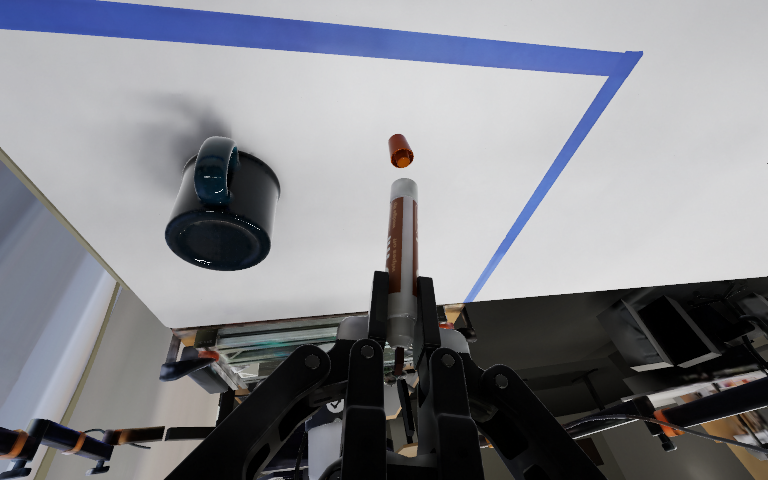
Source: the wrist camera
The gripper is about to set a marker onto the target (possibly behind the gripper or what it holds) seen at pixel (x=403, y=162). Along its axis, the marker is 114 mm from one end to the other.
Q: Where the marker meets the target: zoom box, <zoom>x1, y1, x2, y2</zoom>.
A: <zoom>320, 80, 470, 230</zoom>
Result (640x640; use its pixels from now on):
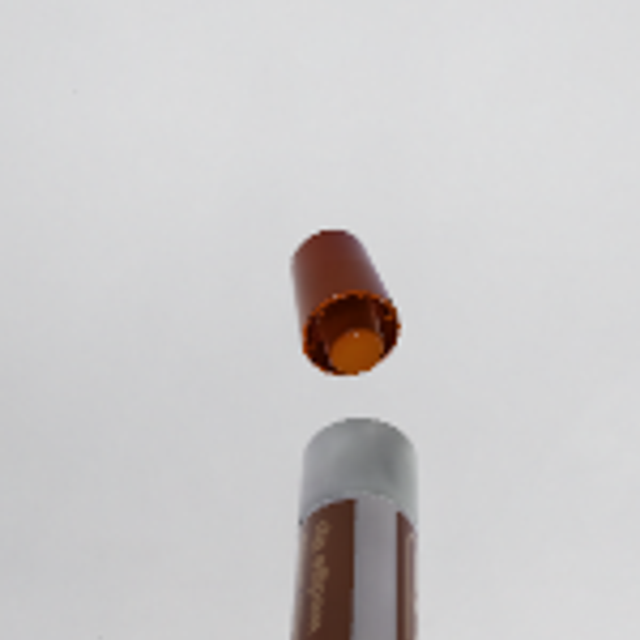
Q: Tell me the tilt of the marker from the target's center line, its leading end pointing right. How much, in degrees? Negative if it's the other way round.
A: 12.1
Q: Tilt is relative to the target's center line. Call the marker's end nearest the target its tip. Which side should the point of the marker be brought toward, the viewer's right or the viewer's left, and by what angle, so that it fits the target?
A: The viewer's left, 12.1°
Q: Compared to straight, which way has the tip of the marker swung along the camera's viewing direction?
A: Away from the camera
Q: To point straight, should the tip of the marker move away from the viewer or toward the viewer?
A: toward
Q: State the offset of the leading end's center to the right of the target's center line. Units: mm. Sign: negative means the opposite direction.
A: -4.8
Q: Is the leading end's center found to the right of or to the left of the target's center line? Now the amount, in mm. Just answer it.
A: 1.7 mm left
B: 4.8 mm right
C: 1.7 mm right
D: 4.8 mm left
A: D
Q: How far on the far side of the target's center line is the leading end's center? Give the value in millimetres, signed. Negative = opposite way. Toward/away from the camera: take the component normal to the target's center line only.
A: -13.1
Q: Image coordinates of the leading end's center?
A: (360, 462)
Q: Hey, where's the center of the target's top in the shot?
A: (356, 353)
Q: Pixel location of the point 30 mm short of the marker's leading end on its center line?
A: (355, 608)
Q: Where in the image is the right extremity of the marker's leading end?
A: (417, 451)
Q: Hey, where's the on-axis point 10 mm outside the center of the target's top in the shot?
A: (368, 388)
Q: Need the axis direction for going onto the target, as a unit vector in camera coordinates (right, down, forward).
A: [-0.16, -0.76, 0.63]
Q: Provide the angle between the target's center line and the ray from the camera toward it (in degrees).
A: 38.5°
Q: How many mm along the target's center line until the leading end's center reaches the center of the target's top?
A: 41.1 mm
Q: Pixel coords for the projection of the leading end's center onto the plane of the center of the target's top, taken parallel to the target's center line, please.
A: (311, 303)
